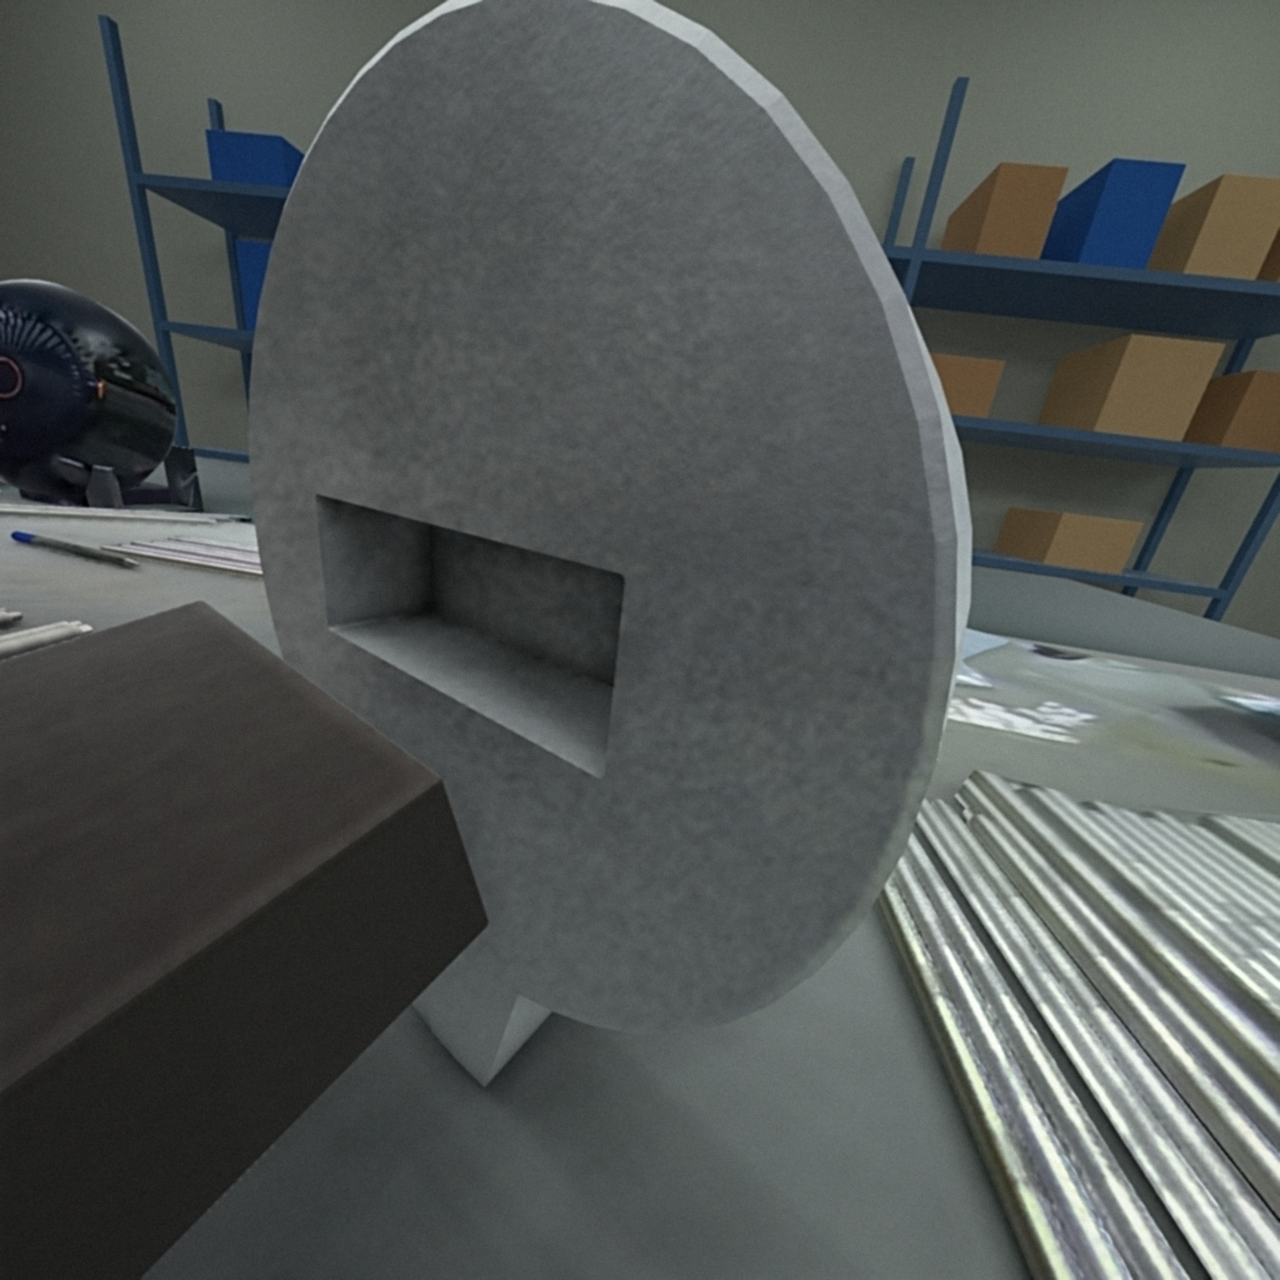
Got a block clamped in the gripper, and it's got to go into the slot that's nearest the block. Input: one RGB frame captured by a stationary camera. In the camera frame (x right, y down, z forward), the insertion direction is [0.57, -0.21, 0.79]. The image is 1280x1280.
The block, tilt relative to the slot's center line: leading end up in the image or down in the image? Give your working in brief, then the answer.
Leading end at [323, 734]
20 mm back along its center line: [146, 829]
If it were straight, that would be at [130, 797]
The difference has a component of 37.4 px down in the image
At about 8.68 px/mm, that's 37.4 / 8.68 = 4.3 mm
Its tail end leans asin(4.3 / 20) = 12° that way, so its leading end points up in the image
=> Up
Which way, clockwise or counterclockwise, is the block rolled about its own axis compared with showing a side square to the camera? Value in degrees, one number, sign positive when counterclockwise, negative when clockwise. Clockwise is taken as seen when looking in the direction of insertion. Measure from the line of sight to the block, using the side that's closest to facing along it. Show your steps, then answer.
Across its leading end, its midline runs from [289, 662] to [352, 794]
Square to the camera, that would run from [274, 659] to [370, 805]
So it's rolled about 34° clockwise
=> -34
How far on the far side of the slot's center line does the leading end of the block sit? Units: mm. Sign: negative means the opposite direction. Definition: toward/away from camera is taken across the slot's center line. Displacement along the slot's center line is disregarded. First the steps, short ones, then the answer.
Leading end at [323, 734], slot at [432, 610]
Gap along the axis ≈ 14.3 mm
Pushed straight in, it lands at [416, 703]
Its miss has a component of 41.3 px away from the camera
Scale that way ≈ 3.33 px/mm
Offset = 41.3 / 3.33 = 12.4 mm
=> 12.4
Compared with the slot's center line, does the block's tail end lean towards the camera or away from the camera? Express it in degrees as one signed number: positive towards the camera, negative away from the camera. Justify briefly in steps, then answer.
If it were straight, the block would be seen about 72° from end-on
It's seen about 80° from end-on
Its tail end leans 80 - 72 = 8° away from the camera, so its leading end points towards the camera
=> -8
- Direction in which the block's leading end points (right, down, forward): [0.60, -0.43, 0.68]
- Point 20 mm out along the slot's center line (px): [277, 637]
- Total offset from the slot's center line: 18.5 mm
